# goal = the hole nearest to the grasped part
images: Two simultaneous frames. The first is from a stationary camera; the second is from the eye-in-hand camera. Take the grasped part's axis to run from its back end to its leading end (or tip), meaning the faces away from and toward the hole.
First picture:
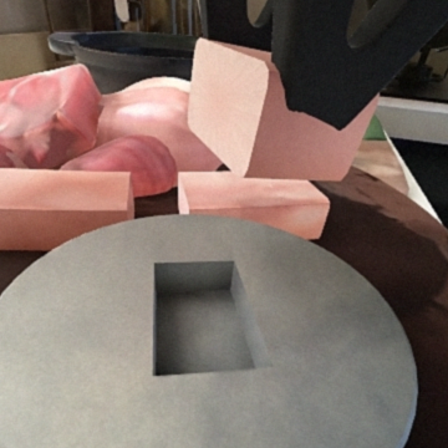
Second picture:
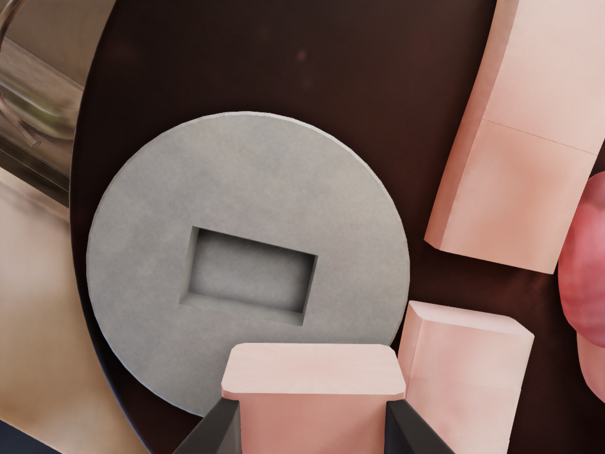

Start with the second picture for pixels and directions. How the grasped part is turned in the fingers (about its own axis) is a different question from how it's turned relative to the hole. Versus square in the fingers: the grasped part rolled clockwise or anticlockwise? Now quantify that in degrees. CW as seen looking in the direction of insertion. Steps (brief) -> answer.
Across its leading end, its midline runs from (238, 385) to (388, 384)
Square in the fingers, that would run from (238, 384) to (388, 385)
So it's rolled about 1° anticlockwise
So: 1 degree anticlockwise
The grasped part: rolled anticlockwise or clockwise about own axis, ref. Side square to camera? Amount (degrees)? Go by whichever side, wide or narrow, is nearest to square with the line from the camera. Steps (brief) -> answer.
Across its leading end, its midline runs from (238, 385) to (388, 384)
Square to the camera, that would run from (238, 385) to (388, 384)
So it's rolled about 0°
So: 0 degrees
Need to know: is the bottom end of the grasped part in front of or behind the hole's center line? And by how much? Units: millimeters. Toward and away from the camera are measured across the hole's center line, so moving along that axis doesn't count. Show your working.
The second picture: leading end at (313, 385), hole at (247, 278)
The first picture: leading end at (254, 152), hole at (203, 307)
Let g be the gap along the axis, d the offset away from the second picture's camera, and s the offset to the right in the second picture
s ≈ 22.4 mm
In the second picture it looks 18.4 mm out along the axis: 0.31 g + 0.92 d - 0.24 s = 18.4
In the first picture it looks 39.1 mm out along the axis: 0.74 g + 0.15 d + 0.66 s = 39.1
Solving: g = 29.6 mm, d = 15.9 mm
So: 15.9 mm behind
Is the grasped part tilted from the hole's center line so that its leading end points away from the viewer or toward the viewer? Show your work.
If it were straight, the grasped part would be seen about 30° from end-on
It's seen about 36° from end-on
Its back end leans 36 - 30 = 6° away from the viewer, so its leading end points toward the viewer
So: Toward
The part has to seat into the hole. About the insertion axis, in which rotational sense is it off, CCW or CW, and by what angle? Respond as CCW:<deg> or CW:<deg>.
CCW:13
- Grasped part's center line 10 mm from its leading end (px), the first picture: (266, 106)
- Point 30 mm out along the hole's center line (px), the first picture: (210, 191)
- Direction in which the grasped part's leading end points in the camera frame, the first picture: [-0.17, 0.74, 0.65]
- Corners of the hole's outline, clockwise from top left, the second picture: (191, 225), (319, 252), (301, 328), (178, 303)
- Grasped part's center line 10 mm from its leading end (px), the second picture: (313, 412)
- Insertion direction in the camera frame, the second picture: [0.00, -0.18, 0.98]
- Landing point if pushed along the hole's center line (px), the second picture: (311, 336)
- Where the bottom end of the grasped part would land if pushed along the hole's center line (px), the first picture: (240, 254)
